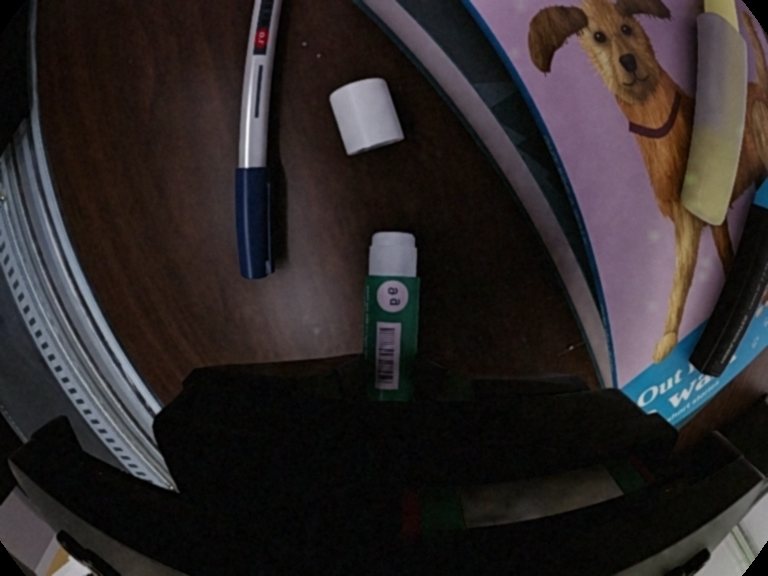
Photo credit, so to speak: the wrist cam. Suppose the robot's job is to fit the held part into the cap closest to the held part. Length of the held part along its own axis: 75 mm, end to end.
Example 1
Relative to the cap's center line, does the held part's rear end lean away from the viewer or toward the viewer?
toward
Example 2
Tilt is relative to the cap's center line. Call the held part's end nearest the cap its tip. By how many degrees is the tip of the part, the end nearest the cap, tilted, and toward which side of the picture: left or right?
18° to the right
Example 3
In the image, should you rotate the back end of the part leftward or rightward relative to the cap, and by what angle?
Rightward, 18°
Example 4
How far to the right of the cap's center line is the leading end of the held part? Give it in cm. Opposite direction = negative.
-0.31
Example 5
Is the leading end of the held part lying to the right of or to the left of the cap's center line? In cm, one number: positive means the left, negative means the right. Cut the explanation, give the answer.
+0.31
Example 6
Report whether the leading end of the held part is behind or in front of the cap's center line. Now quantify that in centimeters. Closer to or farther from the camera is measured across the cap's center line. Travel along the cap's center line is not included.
Unclear from this view: probably between 0.90 cm in front and 1.60 cm behind. A closer look or another angle would help.
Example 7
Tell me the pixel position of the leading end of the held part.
[393, 234]
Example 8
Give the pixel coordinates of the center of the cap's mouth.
[376, 146]
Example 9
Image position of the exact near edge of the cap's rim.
[375, 145]
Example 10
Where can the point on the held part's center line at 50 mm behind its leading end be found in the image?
[388, 375]
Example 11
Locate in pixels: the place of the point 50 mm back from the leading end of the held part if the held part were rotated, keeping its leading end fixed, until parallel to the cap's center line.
[427, 349]
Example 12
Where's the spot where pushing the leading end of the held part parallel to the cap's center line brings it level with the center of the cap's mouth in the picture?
[367, 149]
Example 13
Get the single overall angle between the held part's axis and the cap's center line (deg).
28°
